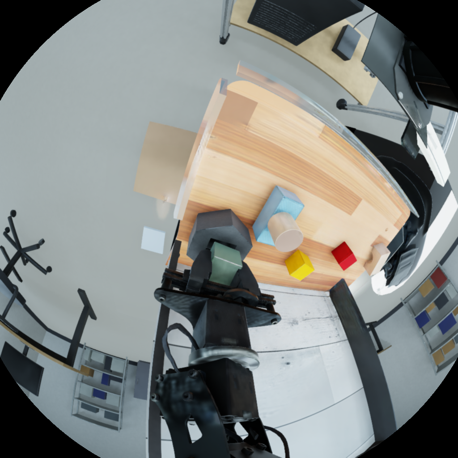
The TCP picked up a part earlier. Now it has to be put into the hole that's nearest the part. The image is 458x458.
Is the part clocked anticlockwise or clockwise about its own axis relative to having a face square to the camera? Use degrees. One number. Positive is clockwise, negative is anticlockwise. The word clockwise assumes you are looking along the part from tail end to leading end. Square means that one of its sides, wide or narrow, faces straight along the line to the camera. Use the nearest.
+26

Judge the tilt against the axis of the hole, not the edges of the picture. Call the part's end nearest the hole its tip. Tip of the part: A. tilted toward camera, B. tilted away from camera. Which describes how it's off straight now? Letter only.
B

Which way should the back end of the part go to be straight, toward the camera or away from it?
Away from the camera, by 13°.

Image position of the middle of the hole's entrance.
(219, 251)

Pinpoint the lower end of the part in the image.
(221, 257)

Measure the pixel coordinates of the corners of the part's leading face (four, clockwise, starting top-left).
(214, 241), (239, 251), (227, 271), (203, 262)

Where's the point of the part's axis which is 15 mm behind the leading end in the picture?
(221, 265)

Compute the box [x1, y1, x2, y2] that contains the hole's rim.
[201, 237, 237, 263]

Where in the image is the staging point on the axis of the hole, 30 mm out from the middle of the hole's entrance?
(219, 272)

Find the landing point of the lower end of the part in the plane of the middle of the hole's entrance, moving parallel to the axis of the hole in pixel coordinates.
(221, 251)

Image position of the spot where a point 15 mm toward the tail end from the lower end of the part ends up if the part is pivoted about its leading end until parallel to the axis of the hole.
(222, 267)
